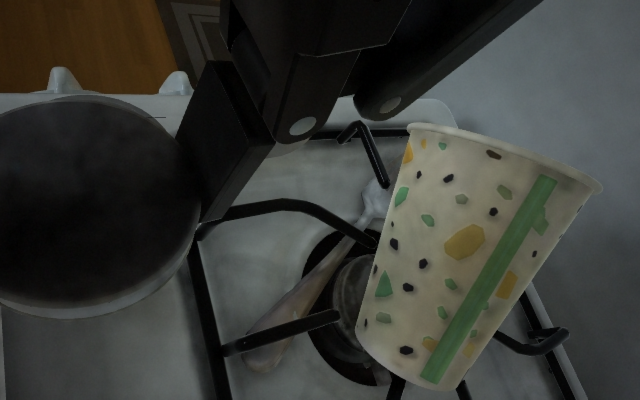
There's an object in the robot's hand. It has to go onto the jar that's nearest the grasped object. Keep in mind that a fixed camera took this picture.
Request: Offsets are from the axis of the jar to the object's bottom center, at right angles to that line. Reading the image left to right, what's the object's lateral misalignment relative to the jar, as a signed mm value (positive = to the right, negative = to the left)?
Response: -3.0 mm
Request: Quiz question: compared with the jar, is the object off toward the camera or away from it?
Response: Toward it
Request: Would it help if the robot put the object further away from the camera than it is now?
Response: Yes
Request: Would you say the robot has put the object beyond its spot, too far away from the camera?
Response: No
